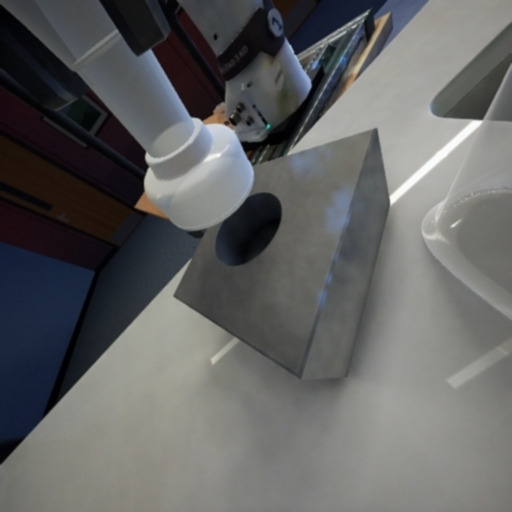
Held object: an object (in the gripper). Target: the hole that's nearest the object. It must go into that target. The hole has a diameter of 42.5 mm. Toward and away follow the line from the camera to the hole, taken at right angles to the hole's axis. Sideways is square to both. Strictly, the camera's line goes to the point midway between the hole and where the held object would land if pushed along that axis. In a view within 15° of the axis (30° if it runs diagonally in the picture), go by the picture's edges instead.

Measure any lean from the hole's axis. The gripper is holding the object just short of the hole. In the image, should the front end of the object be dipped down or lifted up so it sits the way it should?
up

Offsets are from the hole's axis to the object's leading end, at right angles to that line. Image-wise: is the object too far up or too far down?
Too far up

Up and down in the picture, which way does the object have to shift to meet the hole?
Down

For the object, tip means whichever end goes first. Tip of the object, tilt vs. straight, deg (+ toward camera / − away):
-13°

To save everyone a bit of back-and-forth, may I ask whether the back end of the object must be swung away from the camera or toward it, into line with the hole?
Away

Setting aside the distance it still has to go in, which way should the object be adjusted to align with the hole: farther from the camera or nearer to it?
Nearer

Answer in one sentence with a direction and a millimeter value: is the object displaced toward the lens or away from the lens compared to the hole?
It is displaced 5.1 mm away from the lens.

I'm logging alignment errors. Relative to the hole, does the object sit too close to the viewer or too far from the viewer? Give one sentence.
It sits too far from the viewer.
